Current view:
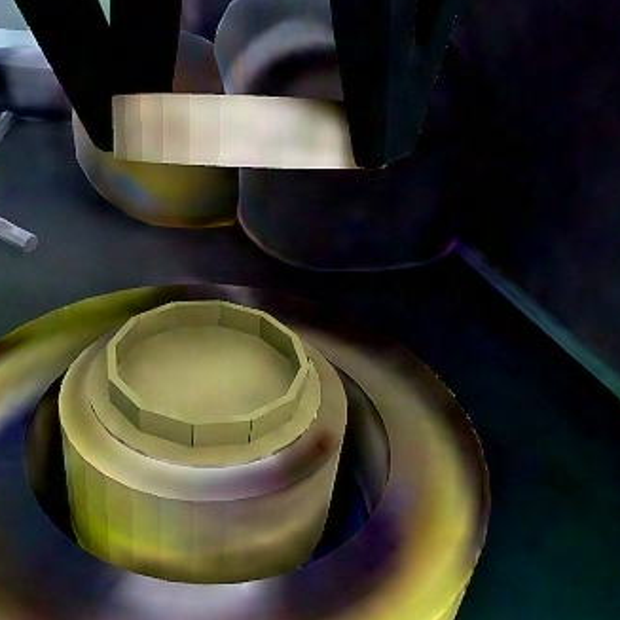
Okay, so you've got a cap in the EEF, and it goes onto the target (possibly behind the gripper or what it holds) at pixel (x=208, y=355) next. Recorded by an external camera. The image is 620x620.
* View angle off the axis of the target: 52 deg
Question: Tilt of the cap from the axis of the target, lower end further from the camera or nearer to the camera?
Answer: Nearer
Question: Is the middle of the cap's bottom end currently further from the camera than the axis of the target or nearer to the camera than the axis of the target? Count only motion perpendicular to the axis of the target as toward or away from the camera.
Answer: Further
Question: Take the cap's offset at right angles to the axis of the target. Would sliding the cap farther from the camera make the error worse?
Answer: Yes
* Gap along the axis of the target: 32.9 mm
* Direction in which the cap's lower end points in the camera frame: [-0.03, 0.97, 0.26]
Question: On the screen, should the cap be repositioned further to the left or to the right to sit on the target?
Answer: It should be repositioned further to the left.
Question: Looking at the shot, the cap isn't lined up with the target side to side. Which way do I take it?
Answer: Left
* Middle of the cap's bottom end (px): x=250, y=161
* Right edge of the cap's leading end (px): x=383, y=166
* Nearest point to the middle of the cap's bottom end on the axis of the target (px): x=217, y=173
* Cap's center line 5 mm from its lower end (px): x=251, y=126
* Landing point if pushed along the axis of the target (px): x=237, y=338
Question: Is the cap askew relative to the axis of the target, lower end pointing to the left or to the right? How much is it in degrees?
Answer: Right, 3 deg
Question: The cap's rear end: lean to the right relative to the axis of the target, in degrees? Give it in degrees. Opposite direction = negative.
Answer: -3
